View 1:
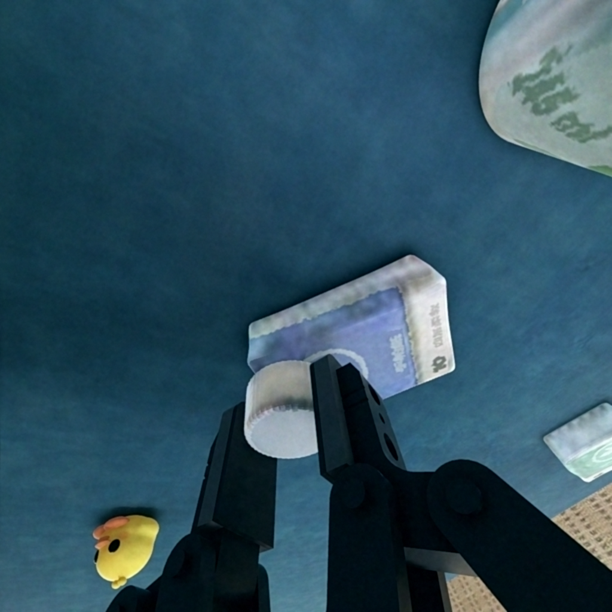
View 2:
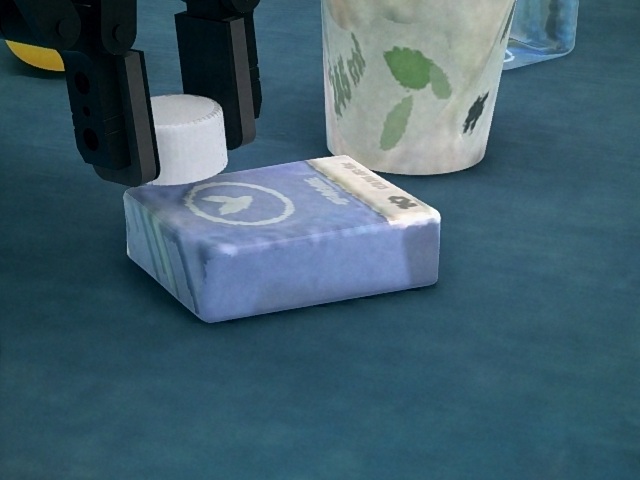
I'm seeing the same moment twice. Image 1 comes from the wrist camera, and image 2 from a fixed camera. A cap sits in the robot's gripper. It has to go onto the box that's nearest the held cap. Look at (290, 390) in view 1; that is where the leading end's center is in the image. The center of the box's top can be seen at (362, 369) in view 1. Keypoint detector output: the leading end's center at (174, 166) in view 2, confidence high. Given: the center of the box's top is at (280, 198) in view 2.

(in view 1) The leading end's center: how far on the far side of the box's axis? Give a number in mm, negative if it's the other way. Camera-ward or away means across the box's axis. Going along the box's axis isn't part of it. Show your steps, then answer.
View 1: leading end at (290, 390), box at (362, 369)
View 2: leading end at (174, 166), box at (280, 198)
Let g be the gap along the axis, d the offset away from view 1's camera, and s the offset to the right in view 1
s ≈ -27.5 mm
In view 1 it looks -3.2 mm out along the axis: 0.78 g + 0.62 d + 0.09 s = -3.2
In view 2 it looks 7.6 mm out along the axis: 0.93 g - 0.33 d + 0.15 s = 7.6
Solving: g = 8.4 mm, d = -11.8 mm
Answer: -11.8
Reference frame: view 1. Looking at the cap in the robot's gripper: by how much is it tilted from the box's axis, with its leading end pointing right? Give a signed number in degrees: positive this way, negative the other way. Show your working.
Leading end at (290, 390)
10 mm back along its center line: (291, 415)
If it were straight, that would be at (295, 414)
The difference has a component of 3.2 px left
At about 3.11 px/mm, that's 3.2 / 3.11 = 1.0 mm
Its rear end leans asin(1.0 / 10) = 6° that way, so its leading end points right
Answer: 6
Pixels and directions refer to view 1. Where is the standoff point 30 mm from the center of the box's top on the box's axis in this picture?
(394, 439)
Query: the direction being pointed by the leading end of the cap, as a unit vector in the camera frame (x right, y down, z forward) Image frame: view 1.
[-0.09, -0.57, 0.81]
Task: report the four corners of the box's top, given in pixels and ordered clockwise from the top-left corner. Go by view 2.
(119, 186), (347, 151), (441, 210), (204, 250)
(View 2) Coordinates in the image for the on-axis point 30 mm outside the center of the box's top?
(284, 97)
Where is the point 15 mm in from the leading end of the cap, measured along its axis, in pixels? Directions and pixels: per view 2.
(170, 116)
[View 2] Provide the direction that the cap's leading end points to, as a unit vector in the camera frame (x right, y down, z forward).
[0.06, 0.92, 0.38]
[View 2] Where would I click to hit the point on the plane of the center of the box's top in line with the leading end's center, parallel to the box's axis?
(174, 194)
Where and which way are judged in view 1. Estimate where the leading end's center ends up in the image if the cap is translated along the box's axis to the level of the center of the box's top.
(286, 372)
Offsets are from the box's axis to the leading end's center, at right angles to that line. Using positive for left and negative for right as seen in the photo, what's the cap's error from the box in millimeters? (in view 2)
+29.9 mm
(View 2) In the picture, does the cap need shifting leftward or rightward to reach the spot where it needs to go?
It needs shifting rightward.
